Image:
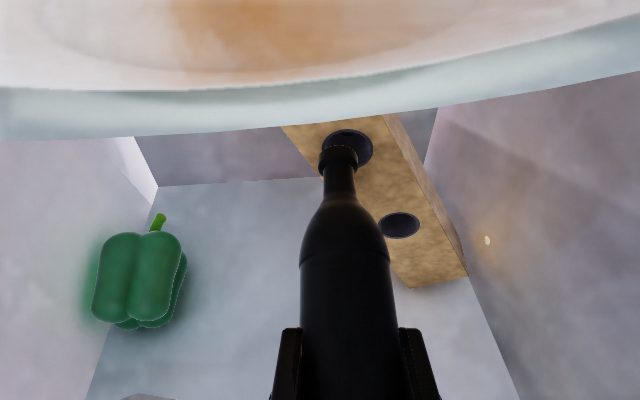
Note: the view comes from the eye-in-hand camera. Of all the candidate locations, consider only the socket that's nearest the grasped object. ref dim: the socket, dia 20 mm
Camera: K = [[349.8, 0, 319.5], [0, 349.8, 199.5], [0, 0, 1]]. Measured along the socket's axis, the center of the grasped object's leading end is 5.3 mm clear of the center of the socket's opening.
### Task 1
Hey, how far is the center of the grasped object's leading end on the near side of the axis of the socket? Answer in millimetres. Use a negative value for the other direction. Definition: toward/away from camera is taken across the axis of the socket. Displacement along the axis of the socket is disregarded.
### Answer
+0.4
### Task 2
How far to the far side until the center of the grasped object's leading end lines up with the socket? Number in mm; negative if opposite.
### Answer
+0.4
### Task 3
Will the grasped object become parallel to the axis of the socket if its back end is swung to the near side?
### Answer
Yes
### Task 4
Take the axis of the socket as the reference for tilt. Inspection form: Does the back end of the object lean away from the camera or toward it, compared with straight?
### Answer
The back end leans 9° away from the camera.
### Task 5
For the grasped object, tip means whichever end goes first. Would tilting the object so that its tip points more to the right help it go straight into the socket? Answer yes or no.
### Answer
yes
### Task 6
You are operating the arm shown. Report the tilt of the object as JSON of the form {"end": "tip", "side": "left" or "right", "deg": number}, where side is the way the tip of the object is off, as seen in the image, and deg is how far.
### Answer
{"end": "tip", "side": "left", "deg": 5}
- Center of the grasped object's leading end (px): (337, 157)
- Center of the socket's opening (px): (347, 150)
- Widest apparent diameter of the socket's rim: 46 px
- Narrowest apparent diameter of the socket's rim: 36 px
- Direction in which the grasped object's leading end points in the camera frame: [-0.02, -0.83, 0.56]
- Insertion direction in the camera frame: [0.07, -0.73, 0.68]
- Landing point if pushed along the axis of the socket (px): (337, 149)
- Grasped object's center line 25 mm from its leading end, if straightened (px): (335, 199)
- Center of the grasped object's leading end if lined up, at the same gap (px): (347, 158)
